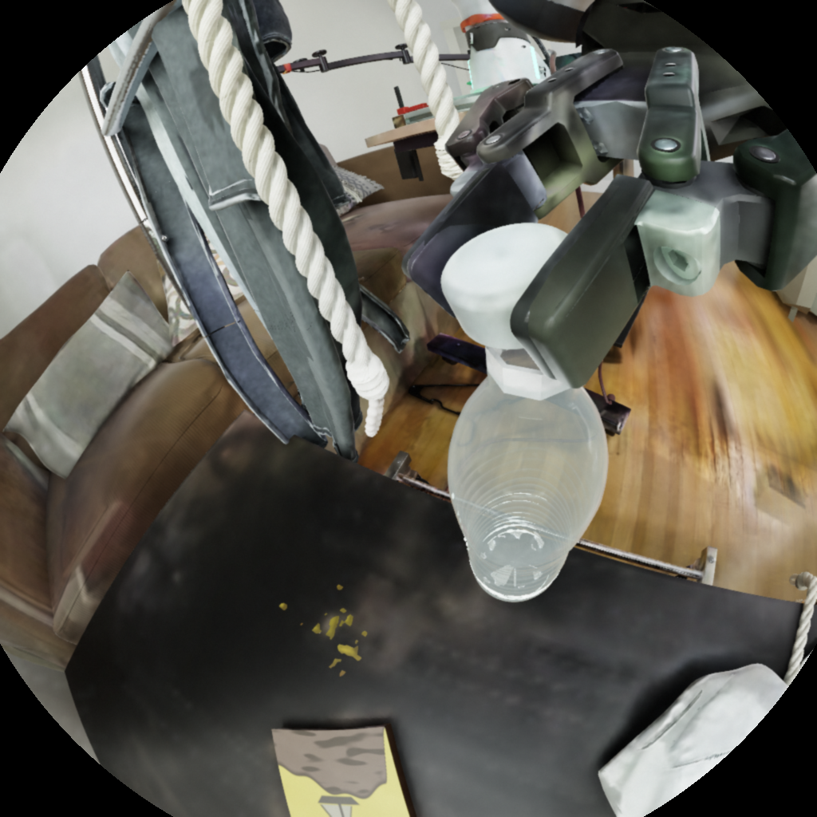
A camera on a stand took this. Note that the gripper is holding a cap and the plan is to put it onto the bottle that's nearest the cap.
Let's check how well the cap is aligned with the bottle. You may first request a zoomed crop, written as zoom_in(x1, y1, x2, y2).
zoom_in(380, 160, 630, 410)
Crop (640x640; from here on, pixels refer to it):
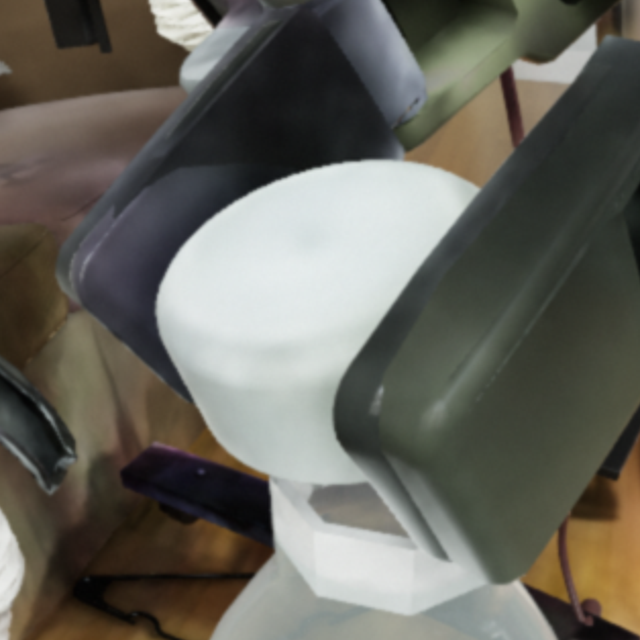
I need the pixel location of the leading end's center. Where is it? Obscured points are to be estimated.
(361, 357)
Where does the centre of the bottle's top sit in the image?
(391, 465)
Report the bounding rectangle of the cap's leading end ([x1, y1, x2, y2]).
[203, 259, 529, 487]
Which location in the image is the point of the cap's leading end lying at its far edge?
(351, 264)
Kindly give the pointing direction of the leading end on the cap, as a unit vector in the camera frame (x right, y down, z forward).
[0.47, 0.51, 0.72]
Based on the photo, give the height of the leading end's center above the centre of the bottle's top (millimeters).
13.1 mm
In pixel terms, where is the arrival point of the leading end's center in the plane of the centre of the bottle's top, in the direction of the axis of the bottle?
(366, 478)
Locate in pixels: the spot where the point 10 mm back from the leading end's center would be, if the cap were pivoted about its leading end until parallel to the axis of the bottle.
(352, 251)
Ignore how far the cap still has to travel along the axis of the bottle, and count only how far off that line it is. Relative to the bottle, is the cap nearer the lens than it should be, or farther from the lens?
Nearer
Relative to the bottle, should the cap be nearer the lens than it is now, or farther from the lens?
Farther
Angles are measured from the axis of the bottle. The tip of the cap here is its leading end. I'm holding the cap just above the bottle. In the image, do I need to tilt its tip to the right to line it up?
No
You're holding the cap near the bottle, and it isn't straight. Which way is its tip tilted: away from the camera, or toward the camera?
away
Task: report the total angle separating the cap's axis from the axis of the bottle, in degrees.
16°
